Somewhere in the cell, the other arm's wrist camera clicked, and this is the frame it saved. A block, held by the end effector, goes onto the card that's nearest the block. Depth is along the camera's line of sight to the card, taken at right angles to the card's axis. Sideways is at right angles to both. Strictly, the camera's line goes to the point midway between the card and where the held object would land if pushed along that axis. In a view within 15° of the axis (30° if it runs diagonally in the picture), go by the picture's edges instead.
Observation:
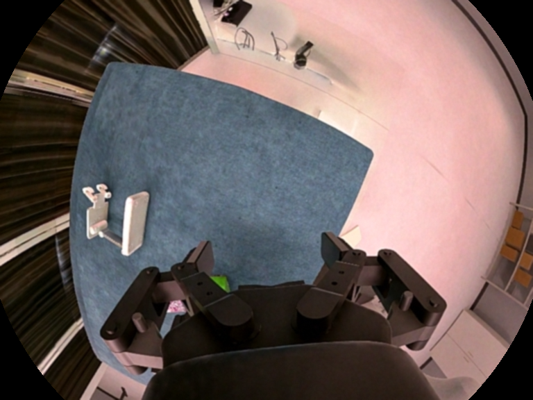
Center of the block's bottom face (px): (213, 287)
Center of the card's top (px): (216, 292)
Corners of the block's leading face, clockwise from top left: (194, 276), (226, 276), (231, 296), (203, 297)
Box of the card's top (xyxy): [198, 274, 233, 307]
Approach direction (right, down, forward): [-0.04, -0.20, 0.98]
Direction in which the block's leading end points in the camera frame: [-0.07, -0.41, 0.91]
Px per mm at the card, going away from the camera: 0.4
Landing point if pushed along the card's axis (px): (214, 284)
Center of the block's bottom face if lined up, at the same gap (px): (215, 295)
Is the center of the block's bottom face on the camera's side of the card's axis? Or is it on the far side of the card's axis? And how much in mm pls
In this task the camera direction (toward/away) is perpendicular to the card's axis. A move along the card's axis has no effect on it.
Hard to tell from this view: probably between 25.0 mm to the camera's side and 12.0 mm to the camera's side. A closer look or another angle would help.
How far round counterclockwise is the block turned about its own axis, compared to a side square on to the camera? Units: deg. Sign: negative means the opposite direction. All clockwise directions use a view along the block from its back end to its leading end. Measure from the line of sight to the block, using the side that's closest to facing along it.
19
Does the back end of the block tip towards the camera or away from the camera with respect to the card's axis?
Away
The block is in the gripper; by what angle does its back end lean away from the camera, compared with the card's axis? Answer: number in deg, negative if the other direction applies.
11
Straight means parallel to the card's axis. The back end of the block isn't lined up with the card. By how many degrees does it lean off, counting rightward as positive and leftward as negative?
+6°
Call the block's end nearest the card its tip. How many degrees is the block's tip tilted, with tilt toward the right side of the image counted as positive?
-6°
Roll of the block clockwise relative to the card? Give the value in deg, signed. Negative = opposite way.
-1
